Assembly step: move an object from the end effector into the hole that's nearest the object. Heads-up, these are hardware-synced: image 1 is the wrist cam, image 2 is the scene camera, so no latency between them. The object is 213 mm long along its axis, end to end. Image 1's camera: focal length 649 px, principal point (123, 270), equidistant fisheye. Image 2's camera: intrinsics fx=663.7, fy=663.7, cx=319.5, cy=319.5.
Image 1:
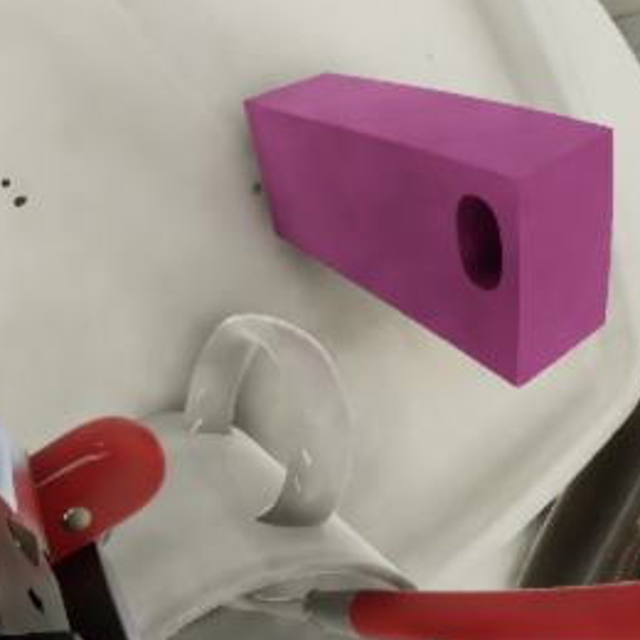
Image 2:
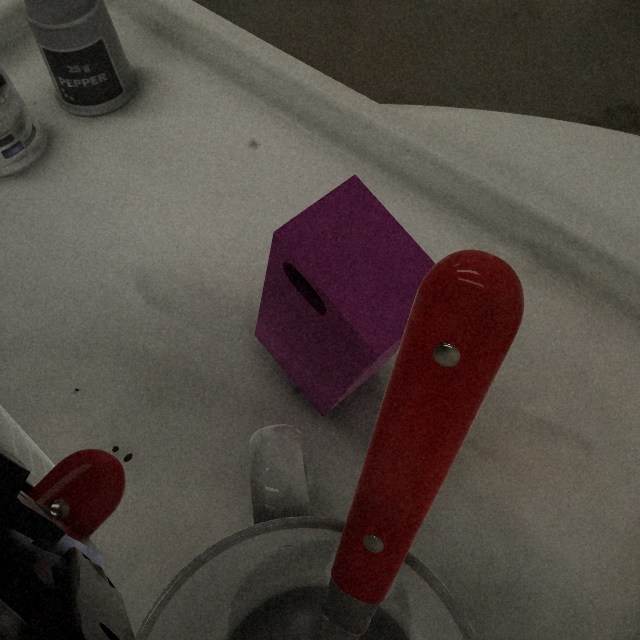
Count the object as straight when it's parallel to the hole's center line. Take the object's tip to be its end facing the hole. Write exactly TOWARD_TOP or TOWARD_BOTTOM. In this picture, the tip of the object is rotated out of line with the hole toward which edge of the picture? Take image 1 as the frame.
TOWARD_TOP
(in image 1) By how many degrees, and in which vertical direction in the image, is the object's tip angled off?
9° up
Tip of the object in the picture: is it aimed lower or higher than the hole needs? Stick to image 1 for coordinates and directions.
higher
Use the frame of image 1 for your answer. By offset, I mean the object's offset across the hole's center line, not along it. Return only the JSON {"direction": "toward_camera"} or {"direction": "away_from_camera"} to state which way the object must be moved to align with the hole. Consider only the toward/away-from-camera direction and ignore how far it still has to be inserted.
{"direction": "toward_camera"}
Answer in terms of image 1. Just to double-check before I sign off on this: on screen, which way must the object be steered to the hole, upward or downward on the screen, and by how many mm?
Upward, 4.6 mm
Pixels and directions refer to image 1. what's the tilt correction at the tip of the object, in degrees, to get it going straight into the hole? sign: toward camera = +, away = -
-3°
